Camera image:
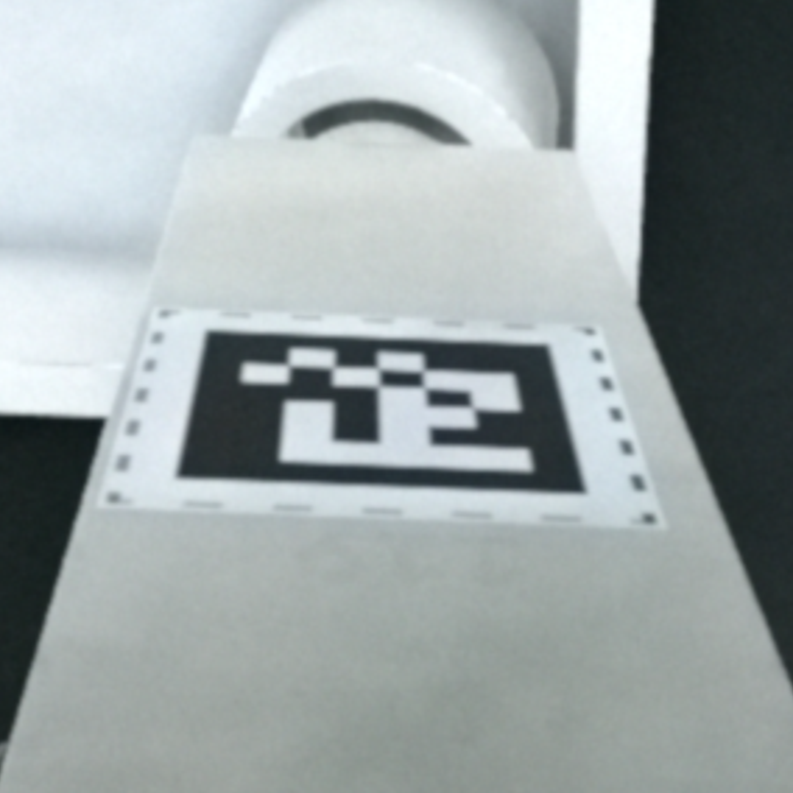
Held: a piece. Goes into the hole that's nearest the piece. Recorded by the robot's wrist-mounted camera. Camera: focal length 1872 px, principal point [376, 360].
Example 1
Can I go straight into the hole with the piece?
Not yet. Swing the piece's tail end 5° left and 11° farther from the camera, pivoting on its leading end. Move the piece 2 mm farther from the camera. Then guide it straight in.
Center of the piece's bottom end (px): [372, 223]
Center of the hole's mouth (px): [376, 215]
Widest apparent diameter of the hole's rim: 251 px
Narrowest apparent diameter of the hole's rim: 220 px
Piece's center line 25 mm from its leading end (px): [375, 317]
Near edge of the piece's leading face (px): [395, 121]
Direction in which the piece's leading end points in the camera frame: [-0.01, -0.37, 0.93]
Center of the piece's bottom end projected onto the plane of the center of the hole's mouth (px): [379, 196]
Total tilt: 12°
